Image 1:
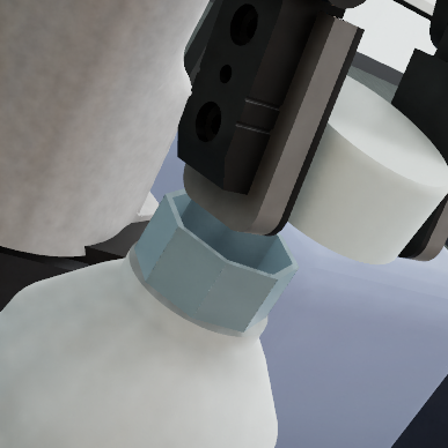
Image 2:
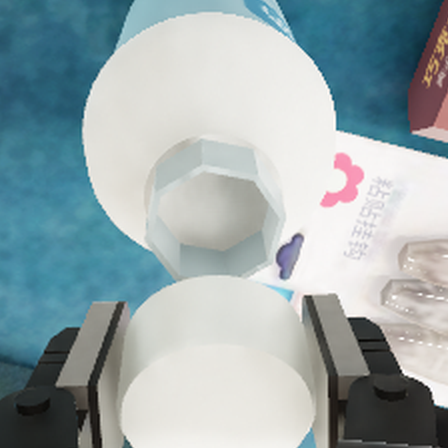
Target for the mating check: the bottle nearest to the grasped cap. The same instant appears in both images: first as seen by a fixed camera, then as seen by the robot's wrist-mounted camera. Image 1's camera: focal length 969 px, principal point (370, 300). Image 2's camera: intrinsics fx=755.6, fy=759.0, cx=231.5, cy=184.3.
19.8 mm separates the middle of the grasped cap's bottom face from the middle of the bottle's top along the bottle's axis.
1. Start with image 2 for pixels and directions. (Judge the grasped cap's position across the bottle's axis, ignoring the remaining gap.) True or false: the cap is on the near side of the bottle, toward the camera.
False

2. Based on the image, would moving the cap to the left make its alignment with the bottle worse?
Yes

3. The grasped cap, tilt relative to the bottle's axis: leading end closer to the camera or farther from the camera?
Closer

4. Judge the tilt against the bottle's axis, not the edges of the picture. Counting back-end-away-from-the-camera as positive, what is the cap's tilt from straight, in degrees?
5.0 degrees

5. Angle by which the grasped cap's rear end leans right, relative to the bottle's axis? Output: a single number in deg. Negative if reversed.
-0.5
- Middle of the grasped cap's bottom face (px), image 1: (320, 197)
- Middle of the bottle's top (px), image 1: (233, 231)
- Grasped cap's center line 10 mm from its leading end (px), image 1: (350, 155)
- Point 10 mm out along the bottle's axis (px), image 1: (258, 191)
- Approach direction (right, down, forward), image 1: [-0.54, 0.76, 0.37]
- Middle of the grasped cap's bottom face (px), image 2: (215, 348)
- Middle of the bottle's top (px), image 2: (214, 229)
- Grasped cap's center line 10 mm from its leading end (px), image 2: (216, 385)
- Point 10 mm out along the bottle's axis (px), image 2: (216, 254)
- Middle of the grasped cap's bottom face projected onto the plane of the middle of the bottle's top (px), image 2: (213, 291)
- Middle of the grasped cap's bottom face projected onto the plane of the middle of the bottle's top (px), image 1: (267, 279)

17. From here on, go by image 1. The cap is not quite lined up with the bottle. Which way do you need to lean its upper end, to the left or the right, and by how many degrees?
To the left, 3.3°

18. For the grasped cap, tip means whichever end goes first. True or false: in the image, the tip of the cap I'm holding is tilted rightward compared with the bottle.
False

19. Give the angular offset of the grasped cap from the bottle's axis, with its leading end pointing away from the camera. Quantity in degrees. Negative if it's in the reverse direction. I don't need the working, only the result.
3.8

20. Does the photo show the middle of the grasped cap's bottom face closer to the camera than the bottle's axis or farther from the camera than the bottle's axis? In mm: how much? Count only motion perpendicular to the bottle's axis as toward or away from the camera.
11 mm closer

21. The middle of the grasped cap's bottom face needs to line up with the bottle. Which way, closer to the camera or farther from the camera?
Farther
